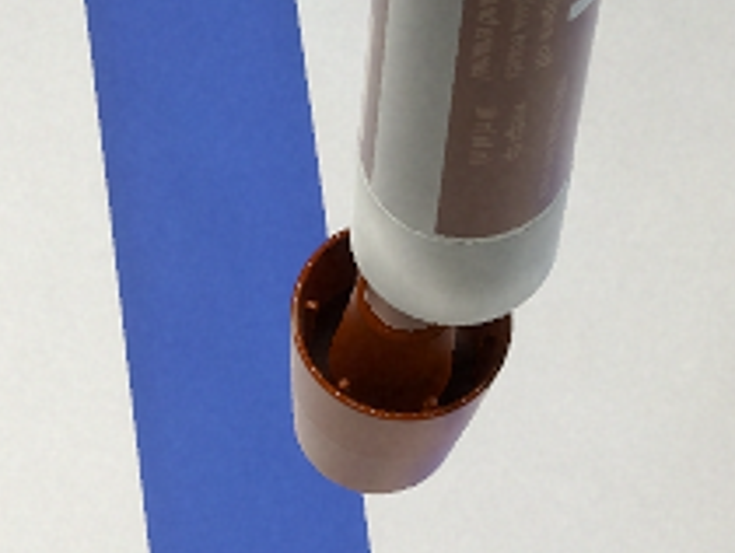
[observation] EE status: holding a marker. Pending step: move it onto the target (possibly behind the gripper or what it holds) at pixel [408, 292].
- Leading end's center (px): (454, 231)
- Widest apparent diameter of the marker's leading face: 210 px
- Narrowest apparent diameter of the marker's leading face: 189 px
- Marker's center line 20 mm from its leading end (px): (468, 126)
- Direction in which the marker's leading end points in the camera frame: [-0.01, 0.39, 0.92]
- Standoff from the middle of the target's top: 3.4 mm
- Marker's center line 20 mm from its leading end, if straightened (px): (483, 128)
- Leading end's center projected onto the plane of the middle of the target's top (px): (449, 247)
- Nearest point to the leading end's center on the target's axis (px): (412, 276)
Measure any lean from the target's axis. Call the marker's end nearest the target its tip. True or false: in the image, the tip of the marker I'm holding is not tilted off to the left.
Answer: True
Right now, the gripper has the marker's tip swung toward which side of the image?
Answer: Right
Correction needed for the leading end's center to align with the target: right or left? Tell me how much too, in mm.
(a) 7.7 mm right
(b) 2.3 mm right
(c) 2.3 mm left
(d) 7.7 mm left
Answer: c
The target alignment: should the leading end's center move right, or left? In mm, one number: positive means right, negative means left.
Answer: -2.3
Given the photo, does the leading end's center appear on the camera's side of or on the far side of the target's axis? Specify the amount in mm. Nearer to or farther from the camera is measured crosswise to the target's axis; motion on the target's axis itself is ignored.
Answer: 5.0 mm to the far side
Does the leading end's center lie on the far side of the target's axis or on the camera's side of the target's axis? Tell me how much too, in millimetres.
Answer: 5.0 mm to the far side
